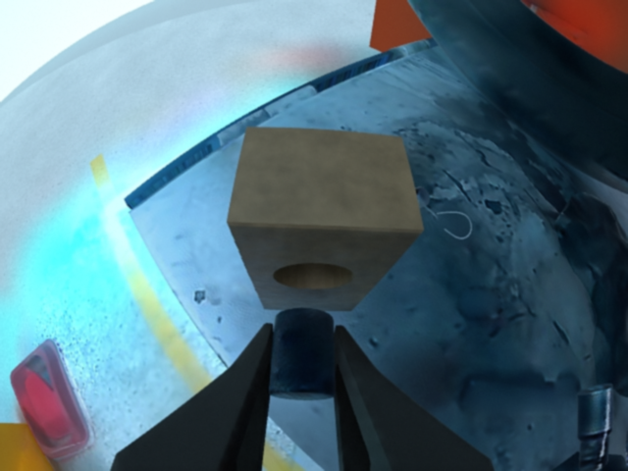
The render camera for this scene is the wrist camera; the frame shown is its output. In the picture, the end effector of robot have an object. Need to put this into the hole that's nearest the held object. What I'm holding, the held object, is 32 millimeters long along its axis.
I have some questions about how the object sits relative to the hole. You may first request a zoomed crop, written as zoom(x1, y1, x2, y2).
zoom(230, 220, 440, 430)
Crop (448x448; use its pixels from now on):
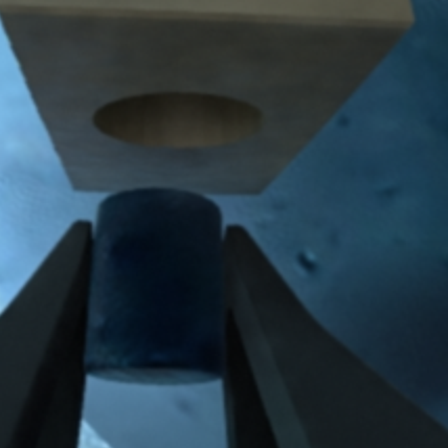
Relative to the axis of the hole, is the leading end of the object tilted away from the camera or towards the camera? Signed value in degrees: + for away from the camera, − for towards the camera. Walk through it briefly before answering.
If it were straight, the object would be seen about 80° from end-on
It's seen about 67° from end-on
Its tail end leans 80 - 67 = 13° towards the camera, so its leading end points away from the camera
=> 13
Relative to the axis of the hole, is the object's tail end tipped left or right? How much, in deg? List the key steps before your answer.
Leading end at (159, 213)
30 mm back along its center line: (154, 368)
If it were straight, that would be at (157, 369)
The difference has a component of 2.0 px left
At about 5.7 px/mm, that's 2.0 / 5.7 = 0.4 mm
Its tail end leans asin(0.4 / 30) = 1° that way, so its leading end points right
=> Left, 1 degree
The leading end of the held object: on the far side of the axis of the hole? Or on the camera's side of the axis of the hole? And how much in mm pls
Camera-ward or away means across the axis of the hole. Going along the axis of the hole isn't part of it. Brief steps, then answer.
Leading end at (159, 213), hole at (179, 124)
Gap along the axis ≈ 11.5 mm
Pushed straight in, it lands at (159, 155)
Its miss has a component of 31.3 px away from the camera
Scale that way ≈ 1.6 px/mm
Offset = 31.3 / 1.6 = 19.6 mm
=> Far side, 19.6 mm
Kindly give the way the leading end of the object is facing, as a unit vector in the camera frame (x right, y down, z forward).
[0.01, -0.76, 0.65]
